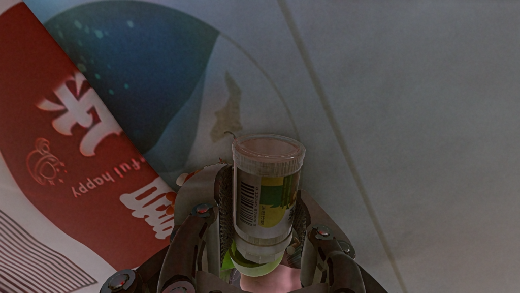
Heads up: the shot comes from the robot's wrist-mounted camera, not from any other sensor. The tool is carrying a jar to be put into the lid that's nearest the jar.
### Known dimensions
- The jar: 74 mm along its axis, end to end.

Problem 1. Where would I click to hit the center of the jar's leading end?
(261, 239)
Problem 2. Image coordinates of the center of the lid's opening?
(255, 240)
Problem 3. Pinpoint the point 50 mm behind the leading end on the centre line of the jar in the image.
(265, 179)
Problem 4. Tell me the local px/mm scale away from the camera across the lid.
1.0
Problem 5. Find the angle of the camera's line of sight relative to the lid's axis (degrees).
44°
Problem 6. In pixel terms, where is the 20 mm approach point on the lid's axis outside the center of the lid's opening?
(250, 219)
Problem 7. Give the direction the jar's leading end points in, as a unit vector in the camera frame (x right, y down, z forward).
[-0.06, 0.93, 0.35]
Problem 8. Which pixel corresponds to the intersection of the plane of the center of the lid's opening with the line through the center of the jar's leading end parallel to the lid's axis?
(262, 246)
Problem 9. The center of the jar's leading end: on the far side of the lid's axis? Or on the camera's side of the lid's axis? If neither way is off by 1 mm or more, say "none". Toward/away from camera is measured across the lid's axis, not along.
camera's side
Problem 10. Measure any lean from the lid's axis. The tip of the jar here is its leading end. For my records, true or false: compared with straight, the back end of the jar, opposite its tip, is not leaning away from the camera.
True
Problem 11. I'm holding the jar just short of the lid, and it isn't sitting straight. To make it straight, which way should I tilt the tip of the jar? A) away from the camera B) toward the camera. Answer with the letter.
B
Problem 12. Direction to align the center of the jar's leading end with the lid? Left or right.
left
